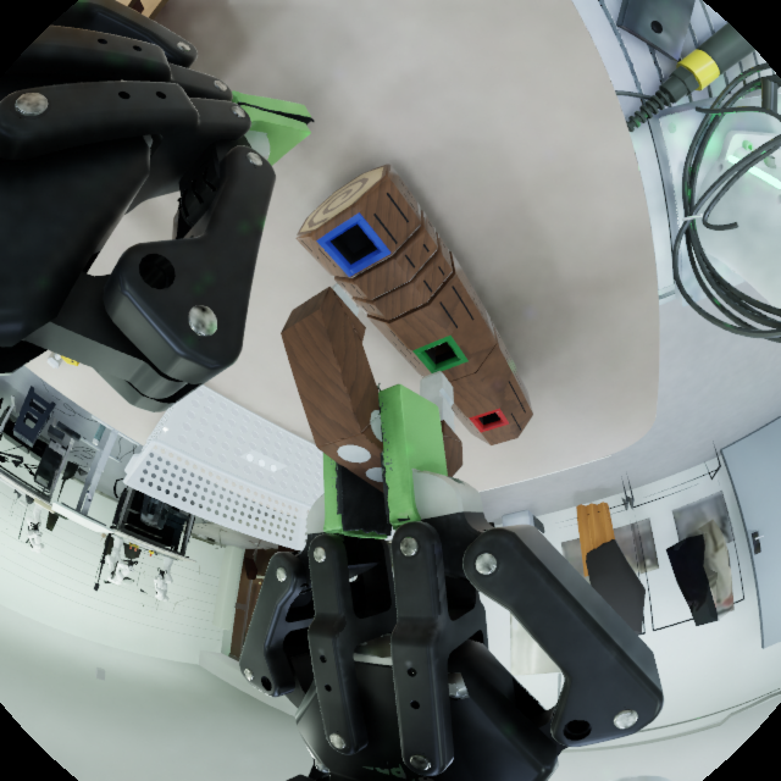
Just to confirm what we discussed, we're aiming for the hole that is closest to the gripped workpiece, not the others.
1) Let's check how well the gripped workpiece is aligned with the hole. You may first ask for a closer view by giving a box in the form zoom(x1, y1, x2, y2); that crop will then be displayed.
zoom(370, 310, 500, 440)
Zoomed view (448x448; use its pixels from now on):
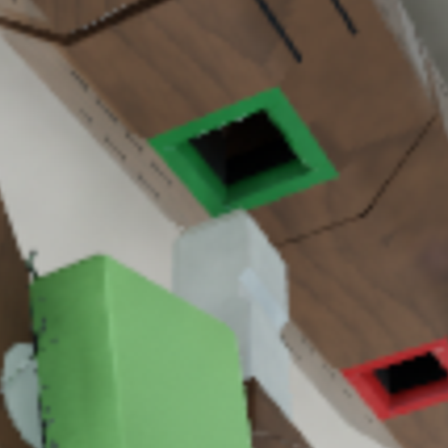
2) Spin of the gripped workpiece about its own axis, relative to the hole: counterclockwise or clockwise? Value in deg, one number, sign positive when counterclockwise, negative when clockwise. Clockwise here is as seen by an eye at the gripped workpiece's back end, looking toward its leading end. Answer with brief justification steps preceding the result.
Across its leading end, its midline runs from x=198, y=247 to x=260, y=224
Matched to the hole, that would run from x=198, y=247 to x=260, y=224
So it's rolled about 0°
So: 0
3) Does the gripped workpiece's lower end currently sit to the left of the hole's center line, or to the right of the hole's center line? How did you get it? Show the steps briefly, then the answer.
Leading end at x=229, y=236, hole at x=244, y=157
Gap along the axis ≈ 10.5 mm
Pushed straight in, it lands at x=226, y=181
Its miss has a component of 19.9 px left
Scale that way ≈ 6.79 px/mm
Offset = 19.9 / 6.79 = 2.9 mm
So: left
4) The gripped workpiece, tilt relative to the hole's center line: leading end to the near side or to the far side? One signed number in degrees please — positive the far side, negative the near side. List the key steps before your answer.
If it were straight, the gripped workpiece would be seen about 50° from end-on
It's seen about 46° from end-on
Its back end leans 50 - 46 = 4° to the near side, so its leading end points to the far side
So: 4
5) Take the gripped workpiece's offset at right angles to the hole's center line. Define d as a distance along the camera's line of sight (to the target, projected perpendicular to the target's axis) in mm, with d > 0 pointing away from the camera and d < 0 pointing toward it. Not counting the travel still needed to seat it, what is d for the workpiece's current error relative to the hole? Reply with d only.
4.9
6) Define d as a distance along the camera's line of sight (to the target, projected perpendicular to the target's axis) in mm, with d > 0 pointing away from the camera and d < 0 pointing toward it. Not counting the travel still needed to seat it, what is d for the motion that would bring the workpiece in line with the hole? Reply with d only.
-4.9
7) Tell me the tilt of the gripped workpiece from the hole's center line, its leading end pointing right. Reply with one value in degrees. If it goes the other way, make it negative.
2
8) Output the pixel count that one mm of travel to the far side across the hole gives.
4.7
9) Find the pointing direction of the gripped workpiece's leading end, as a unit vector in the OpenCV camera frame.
[0.09, -0.74, 0.67]
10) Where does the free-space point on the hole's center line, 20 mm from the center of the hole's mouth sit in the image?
x=252, y=266
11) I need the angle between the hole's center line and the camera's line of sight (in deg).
47°
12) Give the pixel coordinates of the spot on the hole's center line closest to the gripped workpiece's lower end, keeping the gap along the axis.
x=248, y=212
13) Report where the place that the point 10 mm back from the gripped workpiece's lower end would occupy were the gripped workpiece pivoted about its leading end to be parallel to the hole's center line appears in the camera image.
x=232, y=292
